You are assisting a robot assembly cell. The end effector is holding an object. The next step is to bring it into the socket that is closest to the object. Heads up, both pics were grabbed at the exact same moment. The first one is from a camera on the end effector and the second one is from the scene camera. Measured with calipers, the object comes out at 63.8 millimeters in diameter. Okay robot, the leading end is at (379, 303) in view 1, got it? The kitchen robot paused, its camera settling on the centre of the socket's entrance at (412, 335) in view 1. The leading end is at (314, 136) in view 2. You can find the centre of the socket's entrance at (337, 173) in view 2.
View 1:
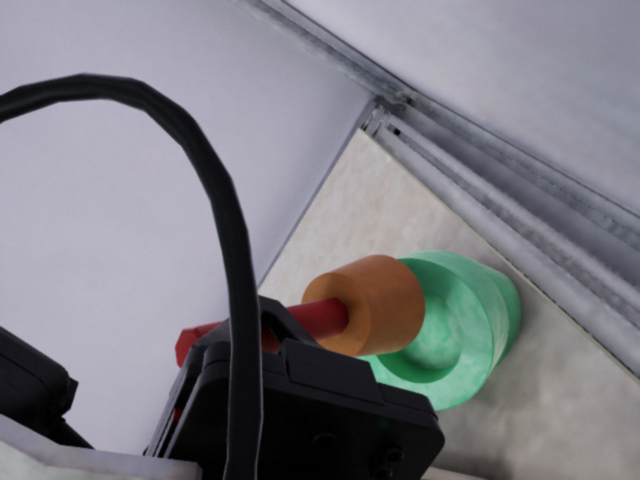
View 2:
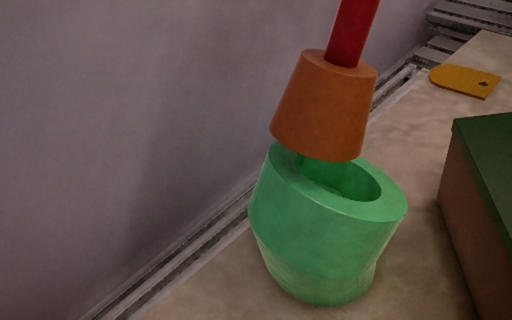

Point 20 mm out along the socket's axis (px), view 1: (401, 344)
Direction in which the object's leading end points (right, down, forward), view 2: [-0.21, 0.84, 0.51]
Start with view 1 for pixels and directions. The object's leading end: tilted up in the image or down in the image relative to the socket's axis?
Down
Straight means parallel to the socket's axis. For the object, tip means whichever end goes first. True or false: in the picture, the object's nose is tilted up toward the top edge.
False
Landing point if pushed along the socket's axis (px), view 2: (301, 167)
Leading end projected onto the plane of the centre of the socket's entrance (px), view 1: (394, 295)
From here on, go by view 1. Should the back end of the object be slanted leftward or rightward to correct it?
It should be slanted rightward.
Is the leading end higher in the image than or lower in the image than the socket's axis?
Higher
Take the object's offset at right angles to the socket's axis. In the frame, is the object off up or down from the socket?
up
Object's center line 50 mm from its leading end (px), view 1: (335, 315)
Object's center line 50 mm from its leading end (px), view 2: (338, 65)
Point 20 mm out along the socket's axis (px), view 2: (349, 149)
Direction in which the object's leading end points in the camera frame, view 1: [0.59, -0.02, 0.80]
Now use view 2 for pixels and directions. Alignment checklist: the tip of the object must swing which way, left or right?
left
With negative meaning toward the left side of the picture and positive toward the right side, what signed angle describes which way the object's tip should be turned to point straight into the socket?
-4.2°
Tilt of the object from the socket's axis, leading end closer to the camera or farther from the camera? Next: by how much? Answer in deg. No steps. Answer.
Farther, 5.1°
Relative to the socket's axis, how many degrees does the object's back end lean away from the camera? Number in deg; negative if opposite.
-5.1
